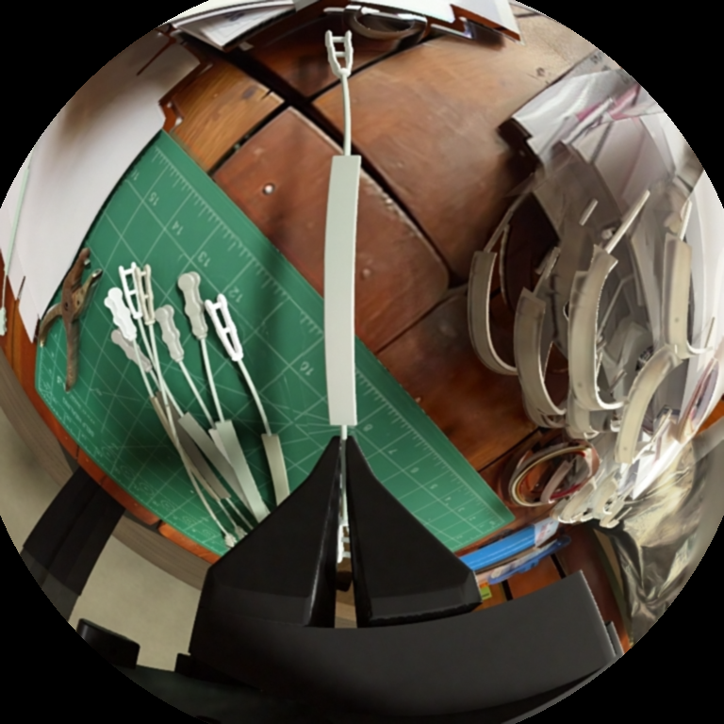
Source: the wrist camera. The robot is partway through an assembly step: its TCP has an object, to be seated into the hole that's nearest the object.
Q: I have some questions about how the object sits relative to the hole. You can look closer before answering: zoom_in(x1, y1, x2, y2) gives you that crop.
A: zoom_in(290, 510, 390, 610)
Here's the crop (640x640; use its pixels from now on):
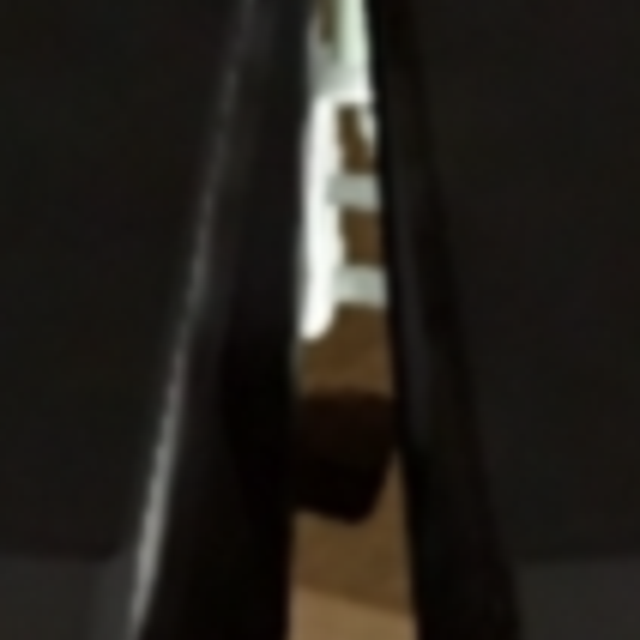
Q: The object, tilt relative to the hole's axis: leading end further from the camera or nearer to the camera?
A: Nearer
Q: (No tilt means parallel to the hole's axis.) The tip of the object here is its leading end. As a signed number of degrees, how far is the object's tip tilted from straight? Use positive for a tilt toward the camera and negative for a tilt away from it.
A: +12°
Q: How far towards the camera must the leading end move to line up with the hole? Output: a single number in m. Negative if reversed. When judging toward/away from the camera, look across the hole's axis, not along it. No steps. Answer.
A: 0.0054
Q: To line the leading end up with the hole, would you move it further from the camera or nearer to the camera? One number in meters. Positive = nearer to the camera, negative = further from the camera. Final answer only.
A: 0.0054
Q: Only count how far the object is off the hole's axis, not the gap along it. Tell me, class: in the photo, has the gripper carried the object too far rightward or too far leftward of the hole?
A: It has carried it too far rightward.
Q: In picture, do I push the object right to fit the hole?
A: No
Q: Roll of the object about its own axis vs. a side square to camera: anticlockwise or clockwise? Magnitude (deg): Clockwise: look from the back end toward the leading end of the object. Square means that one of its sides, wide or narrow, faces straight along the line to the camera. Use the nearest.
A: Clockwise, 16°
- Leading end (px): (370, 315)
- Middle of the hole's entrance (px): (321, 446)
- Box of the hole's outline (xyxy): [225, 366, 413, 529]
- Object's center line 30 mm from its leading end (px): (345, 82)
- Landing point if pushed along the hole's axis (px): (379, 385)
